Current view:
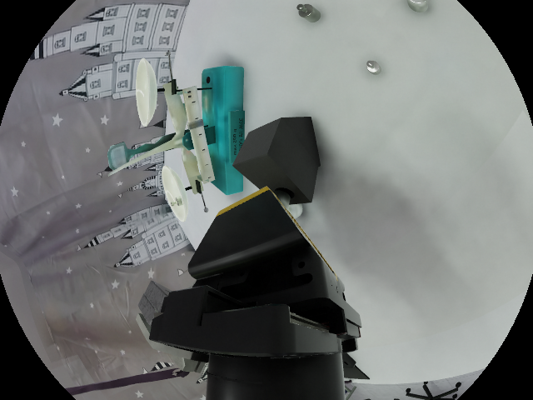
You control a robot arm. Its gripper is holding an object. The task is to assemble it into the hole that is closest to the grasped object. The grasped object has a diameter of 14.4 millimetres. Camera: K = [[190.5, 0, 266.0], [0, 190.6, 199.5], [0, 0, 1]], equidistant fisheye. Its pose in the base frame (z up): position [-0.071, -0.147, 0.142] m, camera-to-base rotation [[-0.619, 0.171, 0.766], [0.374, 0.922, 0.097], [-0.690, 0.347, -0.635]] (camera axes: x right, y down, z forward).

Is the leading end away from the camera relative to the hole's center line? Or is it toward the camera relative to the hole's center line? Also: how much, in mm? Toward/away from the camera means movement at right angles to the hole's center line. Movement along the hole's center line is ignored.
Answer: 2.2 mm away
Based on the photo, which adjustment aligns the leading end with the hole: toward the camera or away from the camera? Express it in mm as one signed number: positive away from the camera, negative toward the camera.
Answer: -2.2
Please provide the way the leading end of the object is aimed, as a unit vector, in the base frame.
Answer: [0.15, -0.55, -0.82]
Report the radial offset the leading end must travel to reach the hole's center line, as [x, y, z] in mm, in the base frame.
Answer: [-2.8, 0.1, -0.2]
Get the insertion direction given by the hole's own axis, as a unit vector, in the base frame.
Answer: [0.02, -0.64, -0.76]
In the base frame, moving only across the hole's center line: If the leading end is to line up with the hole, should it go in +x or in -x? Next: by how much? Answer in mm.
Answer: 2.8 mm -x
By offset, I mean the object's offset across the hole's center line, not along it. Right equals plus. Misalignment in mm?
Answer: -1.9 mm
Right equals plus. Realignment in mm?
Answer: 1.9 mm
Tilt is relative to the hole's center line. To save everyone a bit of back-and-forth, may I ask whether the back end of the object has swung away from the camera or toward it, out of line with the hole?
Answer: Toward
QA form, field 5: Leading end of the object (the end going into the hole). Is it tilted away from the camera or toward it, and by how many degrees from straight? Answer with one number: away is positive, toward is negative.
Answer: 10°
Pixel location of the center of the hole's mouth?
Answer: (284, 193)
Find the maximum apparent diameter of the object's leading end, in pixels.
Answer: 20
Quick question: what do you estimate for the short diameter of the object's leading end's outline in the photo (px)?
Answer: 12
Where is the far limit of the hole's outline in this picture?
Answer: (283, 198)
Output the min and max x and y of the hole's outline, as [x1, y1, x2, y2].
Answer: [274, 187, 294, 198]
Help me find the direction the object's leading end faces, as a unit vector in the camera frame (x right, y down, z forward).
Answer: [0.27, -0.76, 0.59]
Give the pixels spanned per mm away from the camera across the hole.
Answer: 0.7
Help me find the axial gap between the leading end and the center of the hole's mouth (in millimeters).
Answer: 2.0
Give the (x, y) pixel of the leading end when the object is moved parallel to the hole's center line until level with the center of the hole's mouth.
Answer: (281, 194)
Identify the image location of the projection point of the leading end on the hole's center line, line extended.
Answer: (283, 195)
